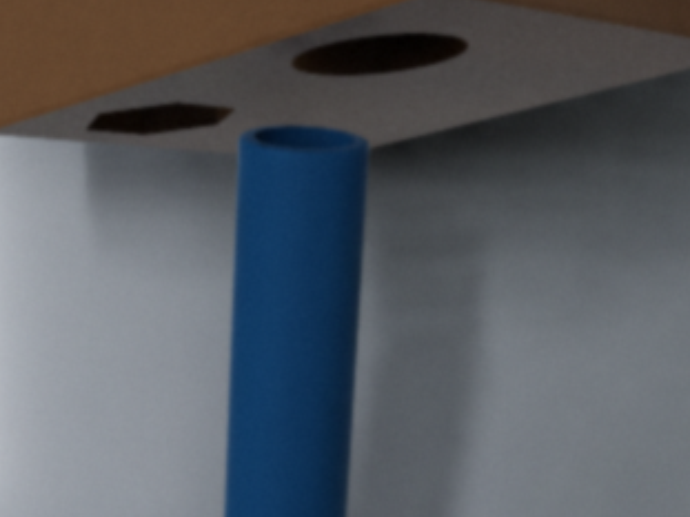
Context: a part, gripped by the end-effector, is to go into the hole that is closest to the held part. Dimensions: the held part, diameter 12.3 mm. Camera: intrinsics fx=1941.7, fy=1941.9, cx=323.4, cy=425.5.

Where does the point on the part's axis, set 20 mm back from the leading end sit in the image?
[294, 341]
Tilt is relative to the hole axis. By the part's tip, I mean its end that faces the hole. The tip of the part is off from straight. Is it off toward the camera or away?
toward
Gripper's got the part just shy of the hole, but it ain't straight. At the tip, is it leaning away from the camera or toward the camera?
Toward
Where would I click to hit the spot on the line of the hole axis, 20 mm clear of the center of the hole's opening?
[399, 264]
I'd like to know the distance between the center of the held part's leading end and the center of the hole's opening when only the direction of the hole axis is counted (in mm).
7.6
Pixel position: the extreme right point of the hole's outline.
[468, 46]
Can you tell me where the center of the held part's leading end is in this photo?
[304, 137]
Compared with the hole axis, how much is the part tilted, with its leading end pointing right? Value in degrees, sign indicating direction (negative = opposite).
9
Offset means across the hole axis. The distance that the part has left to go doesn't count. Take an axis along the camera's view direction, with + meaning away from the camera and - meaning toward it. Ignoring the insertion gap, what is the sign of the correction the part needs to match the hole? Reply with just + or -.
+
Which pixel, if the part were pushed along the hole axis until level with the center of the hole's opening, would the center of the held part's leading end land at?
[296, 57]
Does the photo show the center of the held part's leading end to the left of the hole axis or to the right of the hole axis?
Left
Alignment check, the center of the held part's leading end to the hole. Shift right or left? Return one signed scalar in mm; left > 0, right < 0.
-7.8
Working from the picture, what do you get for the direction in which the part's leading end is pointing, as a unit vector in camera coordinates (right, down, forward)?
[0.05, -0.94, -0.35]
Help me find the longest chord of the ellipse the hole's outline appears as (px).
177
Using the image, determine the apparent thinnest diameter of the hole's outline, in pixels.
38
